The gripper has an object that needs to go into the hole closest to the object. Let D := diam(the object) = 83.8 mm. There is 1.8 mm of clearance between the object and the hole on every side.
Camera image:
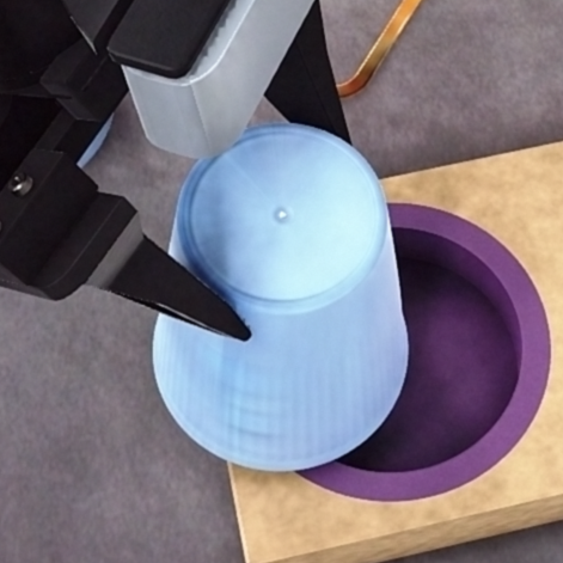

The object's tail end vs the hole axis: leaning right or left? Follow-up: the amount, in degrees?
right, 4.2°
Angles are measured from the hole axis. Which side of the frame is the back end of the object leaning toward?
Right
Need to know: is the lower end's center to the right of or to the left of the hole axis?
left
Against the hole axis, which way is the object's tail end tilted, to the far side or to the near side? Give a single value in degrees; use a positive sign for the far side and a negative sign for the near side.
-2.5
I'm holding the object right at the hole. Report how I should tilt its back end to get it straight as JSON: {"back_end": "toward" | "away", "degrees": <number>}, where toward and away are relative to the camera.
{"back_end": "away", "degrees": 2.5}
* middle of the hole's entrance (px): [391, 345]
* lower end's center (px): [281, 347]
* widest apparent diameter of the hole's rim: 262 px
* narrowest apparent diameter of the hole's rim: 243 px
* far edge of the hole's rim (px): [374, 228]
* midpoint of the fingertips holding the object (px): [292, 245]
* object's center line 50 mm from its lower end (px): [281, 292]
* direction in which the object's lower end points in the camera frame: [-0.07, 0.42, 0.90]
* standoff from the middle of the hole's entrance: 4.0 mm
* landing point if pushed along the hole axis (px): [282, 352]
